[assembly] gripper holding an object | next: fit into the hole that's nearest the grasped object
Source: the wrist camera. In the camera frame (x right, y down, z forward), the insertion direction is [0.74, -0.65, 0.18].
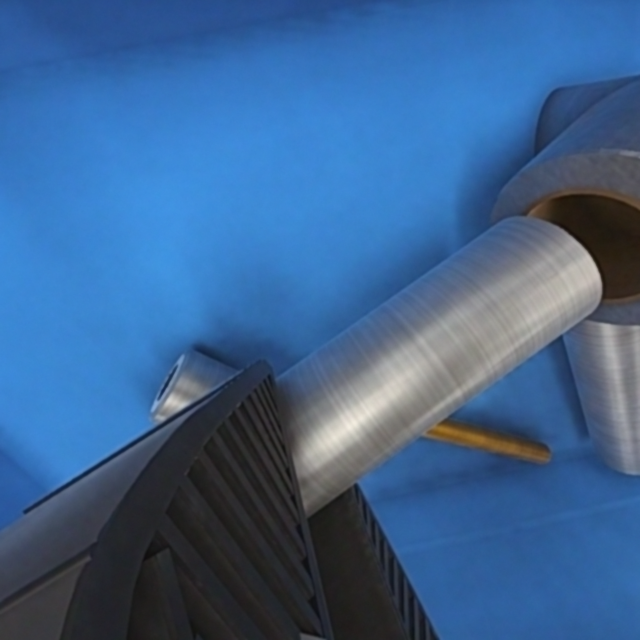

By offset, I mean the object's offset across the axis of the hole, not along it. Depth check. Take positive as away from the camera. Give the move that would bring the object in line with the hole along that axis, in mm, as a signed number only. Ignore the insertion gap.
+0.7
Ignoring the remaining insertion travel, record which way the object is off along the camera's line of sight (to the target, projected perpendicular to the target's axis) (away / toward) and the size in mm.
Toward, 0.7 mm
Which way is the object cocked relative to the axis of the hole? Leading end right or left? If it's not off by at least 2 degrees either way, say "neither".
Right
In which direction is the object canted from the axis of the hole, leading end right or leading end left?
Right
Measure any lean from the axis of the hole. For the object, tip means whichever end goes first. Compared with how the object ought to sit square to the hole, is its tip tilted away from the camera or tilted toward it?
Toward it
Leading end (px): [540, 266]
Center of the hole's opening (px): [582, 250]
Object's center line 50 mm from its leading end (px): [335, 412]
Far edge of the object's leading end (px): [518, 292]
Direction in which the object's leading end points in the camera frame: [0.82, -0.57, 0.04]
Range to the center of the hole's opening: 8.4 cm
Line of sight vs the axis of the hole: 45 degrees
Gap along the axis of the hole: 9.2 mm
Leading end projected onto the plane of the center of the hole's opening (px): [568, 239]
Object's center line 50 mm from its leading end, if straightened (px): [361, 447]
